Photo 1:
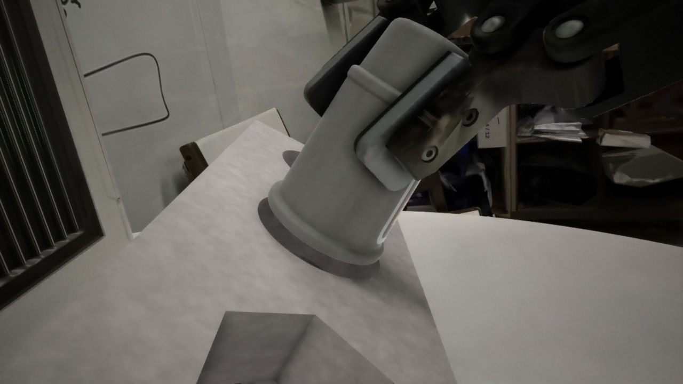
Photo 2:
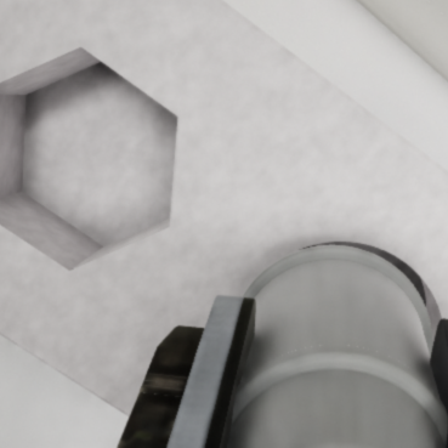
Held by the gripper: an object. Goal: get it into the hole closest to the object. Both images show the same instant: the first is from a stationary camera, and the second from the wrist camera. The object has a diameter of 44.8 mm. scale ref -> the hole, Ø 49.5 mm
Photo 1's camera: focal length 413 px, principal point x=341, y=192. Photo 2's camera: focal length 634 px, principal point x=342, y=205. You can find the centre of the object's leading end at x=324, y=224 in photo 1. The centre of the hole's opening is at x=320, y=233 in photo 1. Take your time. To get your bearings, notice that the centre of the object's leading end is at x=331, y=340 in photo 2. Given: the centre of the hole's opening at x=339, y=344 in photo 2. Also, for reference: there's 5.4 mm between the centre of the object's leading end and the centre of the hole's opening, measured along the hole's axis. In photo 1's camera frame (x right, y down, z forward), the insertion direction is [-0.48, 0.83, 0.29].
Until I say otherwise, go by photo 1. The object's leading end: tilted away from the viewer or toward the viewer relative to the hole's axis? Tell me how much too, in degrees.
1° away
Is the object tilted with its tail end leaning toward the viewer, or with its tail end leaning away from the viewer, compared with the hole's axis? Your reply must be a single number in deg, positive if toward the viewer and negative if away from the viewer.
+1
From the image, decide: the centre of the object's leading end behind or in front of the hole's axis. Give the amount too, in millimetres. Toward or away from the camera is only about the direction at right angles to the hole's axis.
4 mm in front
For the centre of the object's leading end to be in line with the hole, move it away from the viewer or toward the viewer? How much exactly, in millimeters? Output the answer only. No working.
4 mm away
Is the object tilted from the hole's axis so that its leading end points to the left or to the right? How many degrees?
1° left
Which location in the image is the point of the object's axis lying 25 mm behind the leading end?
x=360, y=164
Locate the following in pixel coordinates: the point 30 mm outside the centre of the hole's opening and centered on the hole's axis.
x=361, y=163
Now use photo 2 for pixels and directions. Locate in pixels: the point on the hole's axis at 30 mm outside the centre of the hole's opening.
x=346, y=405
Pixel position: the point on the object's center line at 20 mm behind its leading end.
x=332, y=378
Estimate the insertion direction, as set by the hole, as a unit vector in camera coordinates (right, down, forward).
[-0.05, -0.16, 0.99]
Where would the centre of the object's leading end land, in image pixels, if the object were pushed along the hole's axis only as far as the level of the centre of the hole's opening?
x=330, y=332
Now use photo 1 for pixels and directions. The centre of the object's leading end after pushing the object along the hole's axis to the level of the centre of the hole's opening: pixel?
x=317, y=236
